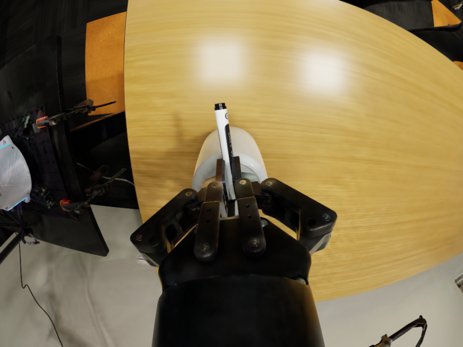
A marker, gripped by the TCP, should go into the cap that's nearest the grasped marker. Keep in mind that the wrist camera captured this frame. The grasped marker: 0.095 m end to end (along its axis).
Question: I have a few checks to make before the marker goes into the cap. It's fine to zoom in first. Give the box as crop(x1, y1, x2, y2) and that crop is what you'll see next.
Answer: crop(190, 150, 290, 250)
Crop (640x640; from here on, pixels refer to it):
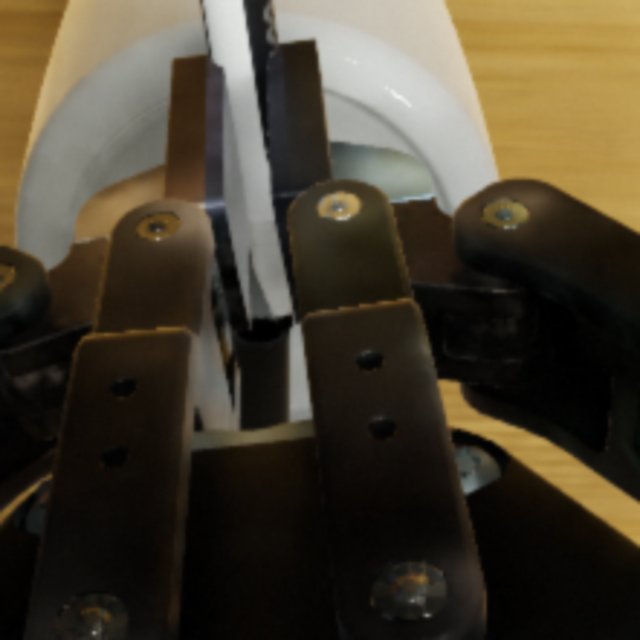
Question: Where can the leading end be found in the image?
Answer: (287, 333)
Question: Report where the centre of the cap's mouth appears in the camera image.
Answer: (259, 330)
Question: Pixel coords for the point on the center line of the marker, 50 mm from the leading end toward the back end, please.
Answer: (239, 22)
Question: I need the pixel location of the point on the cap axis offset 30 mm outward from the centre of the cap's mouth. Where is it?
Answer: (255, 160)
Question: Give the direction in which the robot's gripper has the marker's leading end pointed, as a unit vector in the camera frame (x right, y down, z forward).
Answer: [0.14, 0.93, 0.35]
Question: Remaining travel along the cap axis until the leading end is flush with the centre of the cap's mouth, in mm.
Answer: 3.9 mm
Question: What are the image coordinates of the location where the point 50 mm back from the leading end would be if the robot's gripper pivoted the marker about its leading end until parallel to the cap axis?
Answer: (283, 24)
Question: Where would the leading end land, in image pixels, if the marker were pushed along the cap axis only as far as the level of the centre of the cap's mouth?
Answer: (287, 354)
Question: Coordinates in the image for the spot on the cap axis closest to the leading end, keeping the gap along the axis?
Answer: (259, 309)
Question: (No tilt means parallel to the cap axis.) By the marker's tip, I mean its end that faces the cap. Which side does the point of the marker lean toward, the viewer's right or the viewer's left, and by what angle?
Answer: The viewer's right, 7.1°
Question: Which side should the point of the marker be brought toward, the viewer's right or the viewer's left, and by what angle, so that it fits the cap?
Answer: The viewer's left, 7.1°
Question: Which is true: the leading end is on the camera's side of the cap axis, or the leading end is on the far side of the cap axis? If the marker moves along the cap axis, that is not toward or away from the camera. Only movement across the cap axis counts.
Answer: Camera's side
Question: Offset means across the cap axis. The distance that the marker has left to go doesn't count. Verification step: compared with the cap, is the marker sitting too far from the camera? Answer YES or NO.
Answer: NO
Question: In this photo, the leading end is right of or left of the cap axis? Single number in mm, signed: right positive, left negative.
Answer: 4.4
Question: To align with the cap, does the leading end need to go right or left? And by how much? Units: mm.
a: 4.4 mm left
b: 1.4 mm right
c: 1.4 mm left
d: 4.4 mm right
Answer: a
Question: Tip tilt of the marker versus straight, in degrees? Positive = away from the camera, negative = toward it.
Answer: -3.1°
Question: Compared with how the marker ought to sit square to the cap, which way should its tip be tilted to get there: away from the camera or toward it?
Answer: Away from the camera
